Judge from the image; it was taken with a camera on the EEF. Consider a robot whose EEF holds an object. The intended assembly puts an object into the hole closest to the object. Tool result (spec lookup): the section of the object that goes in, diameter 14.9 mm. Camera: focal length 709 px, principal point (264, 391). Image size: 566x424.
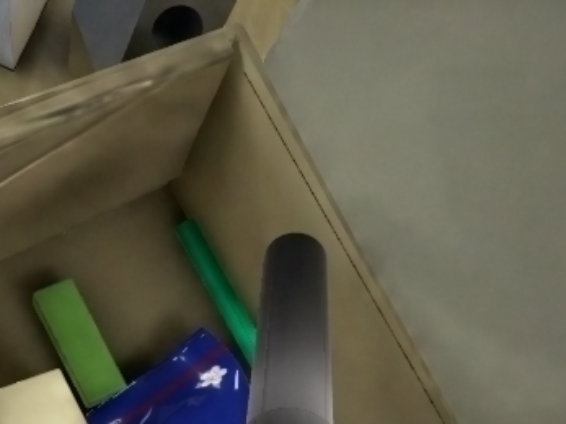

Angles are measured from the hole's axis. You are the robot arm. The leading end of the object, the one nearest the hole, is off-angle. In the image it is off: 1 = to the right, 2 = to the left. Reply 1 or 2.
1

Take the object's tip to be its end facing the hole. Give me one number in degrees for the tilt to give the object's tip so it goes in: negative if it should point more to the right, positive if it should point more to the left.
+13.2°

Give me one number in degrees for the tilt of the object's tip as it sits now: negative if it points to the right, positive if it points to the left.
-13.2°

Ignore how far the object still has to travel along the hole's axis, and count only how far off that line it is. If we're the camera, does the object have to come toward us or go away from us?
away from us

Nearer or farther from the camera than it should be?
nearer

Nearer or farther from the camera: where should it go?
farther

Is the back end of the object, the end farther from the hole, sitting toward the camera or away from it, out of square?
Toward the camera

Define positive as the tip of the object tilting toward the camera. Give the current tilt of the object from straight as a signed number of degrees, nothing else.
-30.9
